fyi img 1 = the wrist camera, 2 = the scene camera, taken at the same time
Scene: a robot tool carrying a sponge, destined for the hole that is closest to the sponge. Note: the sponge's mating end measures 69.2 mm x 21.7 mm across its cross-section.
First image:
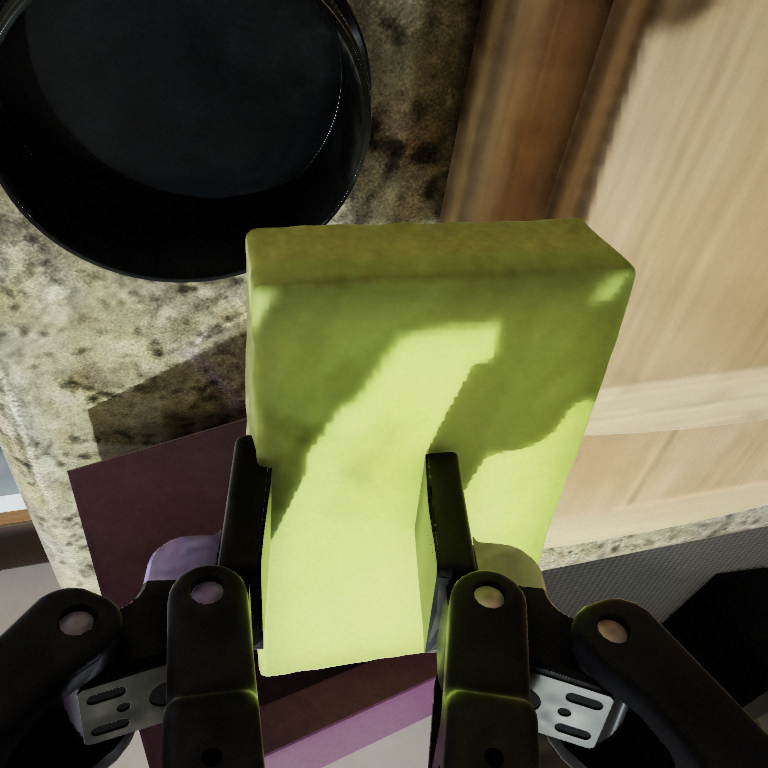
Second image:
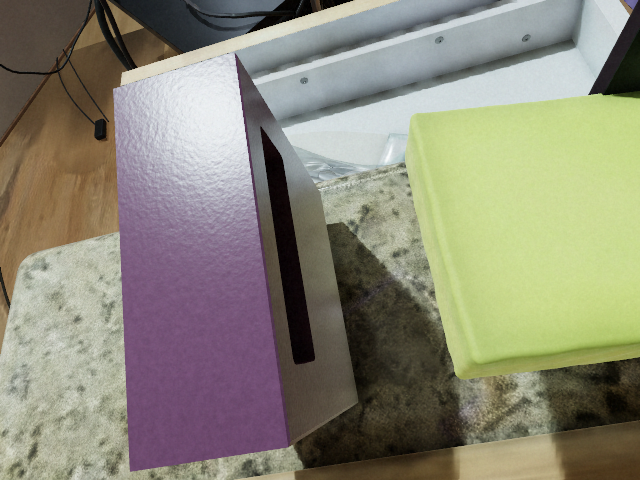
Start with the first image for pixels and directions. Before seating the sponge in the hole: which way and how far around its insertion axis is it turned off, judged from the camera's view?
clockwise 13°

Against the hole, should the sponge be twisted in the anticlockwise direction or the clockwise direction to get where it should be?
anticlockwise

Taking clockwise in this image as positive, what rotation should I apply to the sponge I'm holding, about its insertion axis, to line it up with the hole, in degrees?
-13°

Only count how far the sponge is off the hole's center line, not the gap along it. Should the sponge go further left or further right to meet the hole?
left

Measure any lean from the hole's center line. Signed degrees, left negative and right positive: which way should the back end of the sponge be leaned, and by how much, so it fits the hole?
+2°

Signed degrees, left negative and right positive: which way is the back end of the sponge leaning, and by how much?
-2°

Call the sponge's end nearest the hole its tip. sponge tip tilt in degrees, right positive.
2

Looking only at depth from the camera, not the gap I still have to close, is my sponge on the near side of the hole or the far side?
It's on the near side.

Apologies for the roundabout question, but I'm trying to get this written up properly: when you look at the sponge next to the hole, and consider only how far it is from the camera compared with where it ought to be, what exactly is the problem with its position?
It's too close to the camera

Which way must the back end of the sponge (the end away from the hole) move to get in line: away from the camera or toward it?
Toward it

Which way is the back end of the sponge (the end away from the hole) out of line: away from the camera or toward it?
Away from the camera
